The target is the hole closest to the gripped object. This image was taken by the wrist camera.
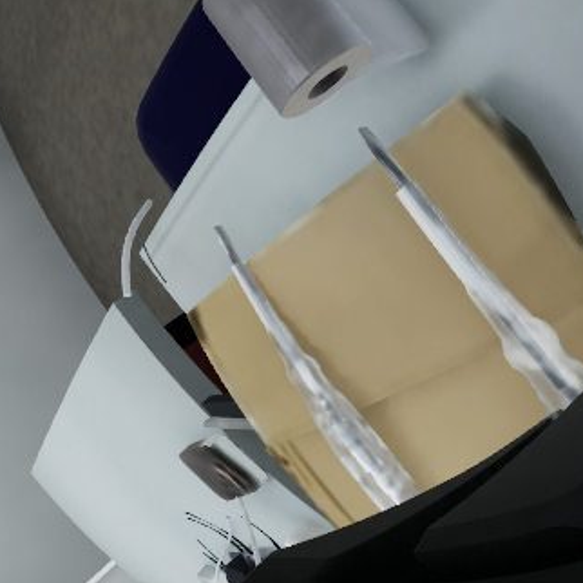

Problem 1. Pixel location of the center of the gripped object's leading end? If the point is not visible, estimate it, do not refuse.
[362, 128]

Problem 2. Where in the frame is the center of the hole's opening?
[328, 82]

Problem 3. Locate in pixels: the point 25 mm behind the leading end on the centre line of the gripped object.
[428, 215]

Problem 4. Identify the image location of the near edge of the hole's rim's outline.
[324, 77]

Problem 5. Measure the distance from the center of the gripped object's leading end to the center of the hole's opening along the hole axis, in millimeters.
14

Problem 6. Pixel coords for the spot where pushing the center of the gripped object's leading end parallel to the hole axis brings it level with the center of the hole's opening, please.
[326, 83]

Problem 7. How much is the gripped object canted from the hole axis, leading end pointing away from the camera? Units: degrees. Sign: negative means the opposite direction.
7

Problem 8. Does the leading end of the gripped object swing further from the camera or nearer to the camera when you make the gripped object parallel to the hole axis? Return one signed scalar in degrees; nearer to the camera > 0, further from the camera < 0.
7
